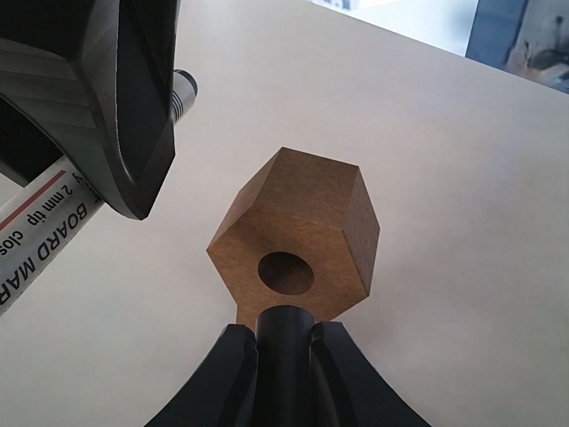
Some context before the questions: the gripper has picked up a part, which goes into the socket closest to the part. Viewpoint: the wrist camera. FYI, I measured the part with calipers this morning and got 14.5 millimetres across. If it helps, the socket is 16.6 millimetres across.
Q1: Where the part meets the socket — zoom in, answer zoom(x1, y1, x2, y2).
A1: zoom(170, 87, 510, 427)
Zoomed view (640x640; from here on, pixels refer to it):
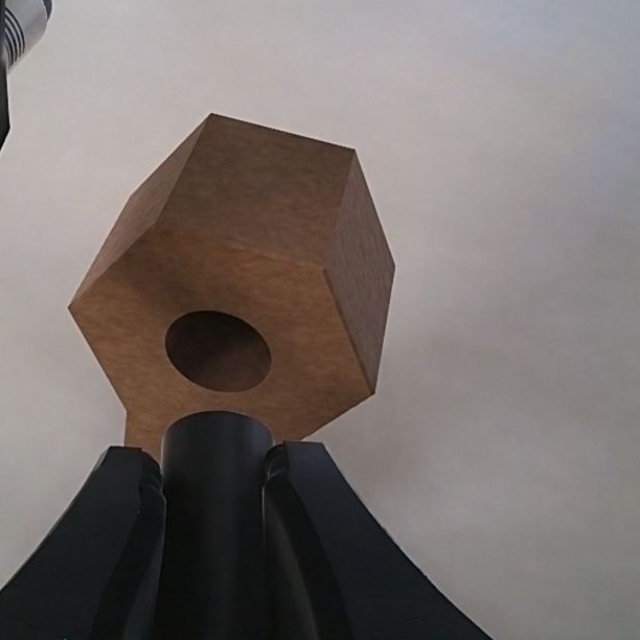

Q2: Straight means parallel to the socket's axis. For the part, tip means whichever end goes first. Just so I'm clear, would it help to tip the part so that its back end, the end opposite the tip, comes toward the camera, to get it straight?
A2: Yes

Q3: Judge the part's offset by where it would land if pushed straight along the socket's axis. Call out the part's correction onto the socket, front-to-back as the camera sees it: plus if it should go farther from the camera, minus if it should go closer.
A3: +7.3 mm

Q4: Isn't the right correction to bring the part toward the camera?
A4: No

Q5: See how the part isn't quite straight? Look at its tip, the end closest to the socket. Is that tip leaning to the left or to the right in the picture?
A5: Left
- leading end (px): (218, 441)
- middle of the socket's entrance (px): (217, 352)
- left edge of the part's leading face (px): (162, 435)
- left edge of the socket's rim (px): (165, 334)
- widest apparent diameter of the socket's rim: 110 px
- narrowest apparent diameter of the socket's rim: 77 px
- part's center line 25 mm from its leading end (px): (215, 634)
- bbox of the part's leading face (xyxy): [162, 409, 274, 472]
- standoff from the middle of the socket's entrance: 22.3 mm
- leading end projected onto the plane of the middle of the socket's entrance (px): (254, 328)
